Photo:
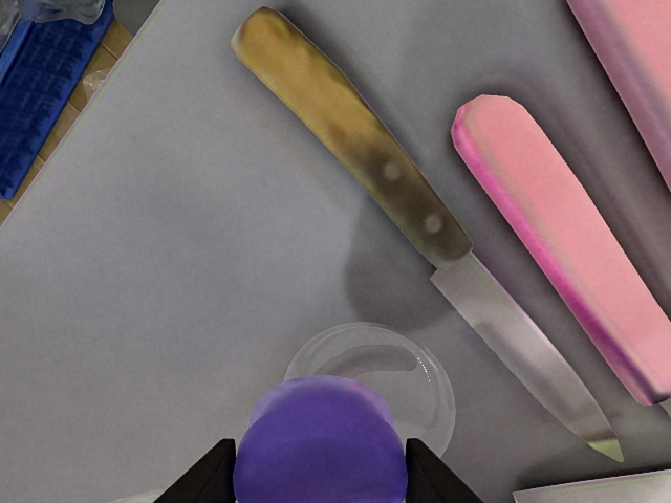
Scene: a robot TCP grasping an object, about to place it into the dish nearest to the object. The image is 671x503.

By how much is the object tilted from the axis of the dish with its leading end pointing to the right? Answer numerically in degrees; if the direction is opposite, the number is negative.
-16
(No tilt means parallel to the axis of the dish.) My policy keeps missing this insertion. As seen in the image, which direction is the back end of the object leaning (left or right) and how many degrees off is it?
Right, 16 degrees
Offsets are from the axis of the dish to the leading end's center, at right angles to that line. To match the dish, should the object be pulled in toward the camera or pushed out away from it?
Pushed out
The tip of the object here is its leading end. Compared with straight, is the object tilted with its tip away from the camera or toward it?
It's tilted with its tip toward the camera.
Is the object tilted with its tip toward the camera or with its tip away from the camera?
It's tilted 20° with its tip toward the camera.
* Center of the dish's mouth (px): (365,406)
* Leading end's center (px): (321,426)
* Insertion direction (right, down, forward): [0.18, -0.11, 0.98]
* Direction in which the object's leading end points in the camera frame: [-0.01, -0.49, 0.87]
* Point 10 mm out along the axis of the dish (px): (362,420)
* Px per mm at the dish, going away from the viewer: 2.7
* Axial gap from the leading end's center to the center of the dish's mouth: 37.6 mm
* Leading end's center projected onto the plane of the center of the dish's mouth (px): (343,373)
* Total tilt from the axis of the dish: 25°
